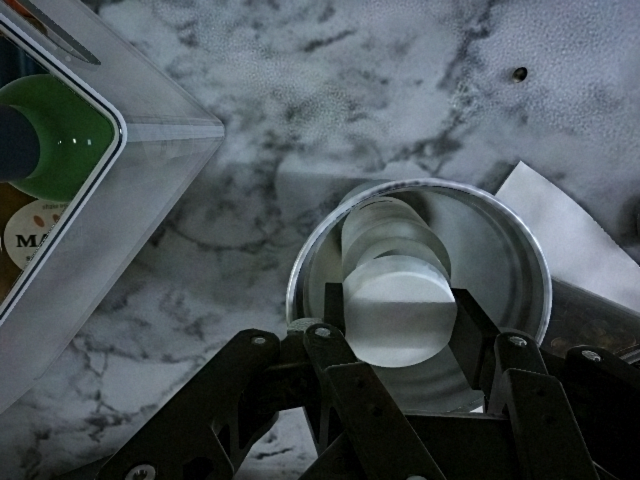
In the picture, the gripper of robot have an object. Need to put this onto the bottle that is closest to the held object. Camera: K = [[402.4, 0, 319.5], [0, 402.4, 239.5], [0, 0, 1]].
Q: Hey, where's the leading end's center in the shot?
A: (392, 303)
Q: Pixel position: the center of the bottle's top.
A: (402, 293)
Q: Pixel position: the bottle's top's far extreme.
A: (416, 334)
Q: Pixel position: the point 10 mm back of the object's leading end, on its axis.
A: (396, 319)
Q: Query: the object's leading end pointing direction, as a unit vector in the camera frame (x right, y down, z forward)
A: [0.01, -0.46, 0.89]
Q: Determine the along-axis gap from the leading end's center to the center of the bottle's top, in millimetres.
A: 6.0 mm
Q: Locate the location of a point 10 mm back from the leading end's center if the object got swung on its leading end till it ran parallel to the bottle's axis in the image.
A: (395, 314)
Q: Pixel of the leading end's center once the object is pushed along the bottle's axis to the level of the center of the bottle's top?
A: (390, 297)
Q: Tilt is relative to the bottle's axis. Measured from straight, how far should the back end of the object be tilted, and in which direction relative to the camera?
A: 12°, toward the camera
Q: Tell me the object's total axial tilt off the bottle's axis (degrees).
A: 12°
